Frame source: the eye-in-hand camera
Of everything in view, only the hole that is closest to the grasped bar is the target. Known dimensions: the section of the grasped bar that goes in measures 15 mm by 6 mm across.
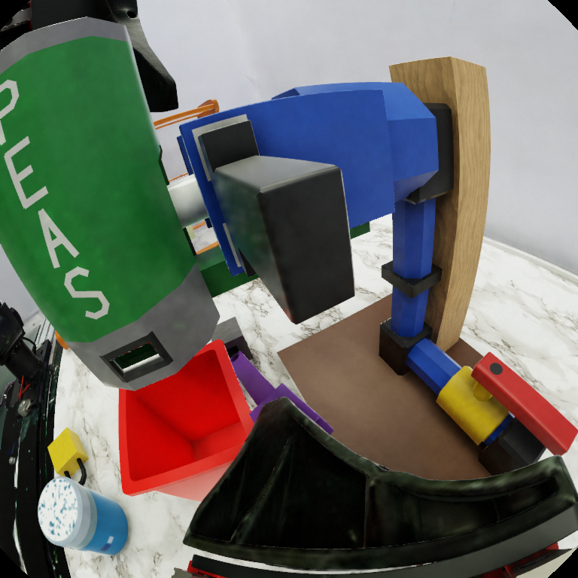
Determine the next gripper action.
Swing the grasped bar's rear end 8.2° left and 5.0° away from the camera, pivoting on its leading end. Twist it 15.3° clockwise, as seen from its rear end. Move the grasped bar 0.0029 m left and 0.0021 m towards the camera. Then push it straight in.
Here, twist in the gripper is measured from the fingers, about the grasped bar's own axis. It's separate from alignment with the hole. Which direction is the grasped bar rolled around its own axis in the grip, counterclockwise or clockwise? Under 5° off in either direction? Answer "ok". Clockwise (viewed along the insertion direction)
ok
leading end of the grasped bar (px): (234, 357)
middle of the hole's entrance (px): (230, 352)
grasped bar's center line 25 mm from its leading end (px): (242, 366)
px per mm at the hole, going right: 1.1
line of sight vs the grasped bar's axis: 22.8°
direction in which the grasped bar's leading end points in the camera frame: [-0.42, -0.07, 0.90]
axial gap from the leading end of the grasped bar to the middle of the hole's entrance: 0.0078 m
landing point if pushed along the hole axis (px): (233, 353)
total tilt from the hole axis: 9.6°
